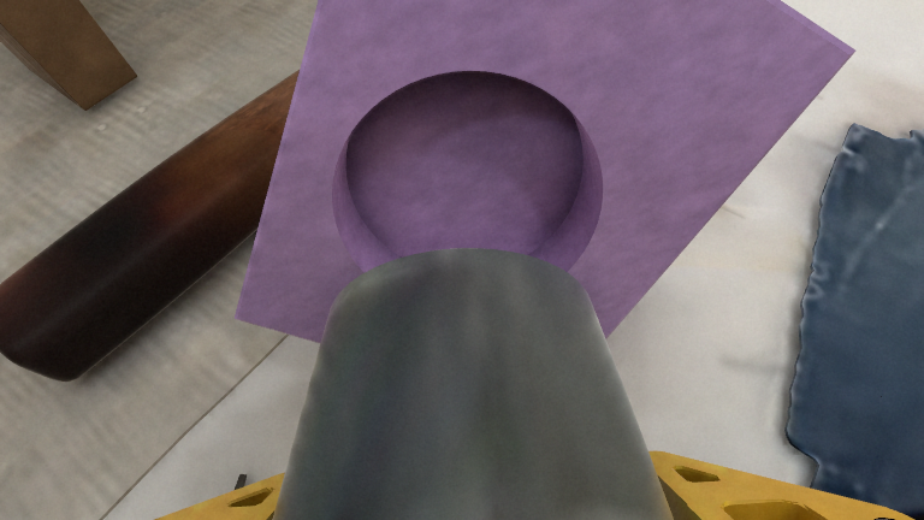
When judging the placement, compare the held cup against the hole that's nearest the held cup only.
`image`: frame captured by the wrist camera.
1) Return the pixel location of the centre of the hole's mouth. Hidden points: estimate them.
[468, 211]
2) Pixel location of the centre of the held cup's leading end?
[460, 322]
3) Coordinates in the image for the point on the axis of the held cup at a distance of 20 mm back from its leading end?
[465, 422]
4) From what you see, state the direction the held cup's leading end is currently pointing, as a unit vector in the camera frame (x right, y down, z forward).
[-0.04, -0.79, 0.61]
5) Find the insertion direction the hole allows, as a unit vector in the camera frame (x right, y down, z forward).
[-0.03, -0.57, 0.82]
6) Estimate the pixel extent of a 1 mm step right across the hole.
4.6
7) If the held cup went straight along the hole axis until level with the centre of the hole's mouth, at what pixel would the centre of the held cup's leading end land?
[458, 268]
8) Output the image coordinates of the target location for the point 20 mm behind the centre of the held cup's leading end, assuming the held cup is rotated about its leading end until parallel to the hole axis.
[464, 404]
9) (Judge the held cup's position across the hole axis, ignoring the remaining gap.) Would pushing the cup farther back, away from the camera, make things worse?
Yes
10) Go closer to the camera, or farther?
Closer.
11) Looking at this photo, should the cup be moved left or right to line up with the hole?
It should be moved right.
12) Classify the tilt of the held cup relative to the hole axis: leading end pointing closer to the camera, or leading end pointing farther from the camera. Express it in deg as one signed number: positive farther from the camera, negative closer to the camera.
-17
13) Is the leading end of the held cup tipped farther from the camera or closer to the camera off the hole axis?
Closer
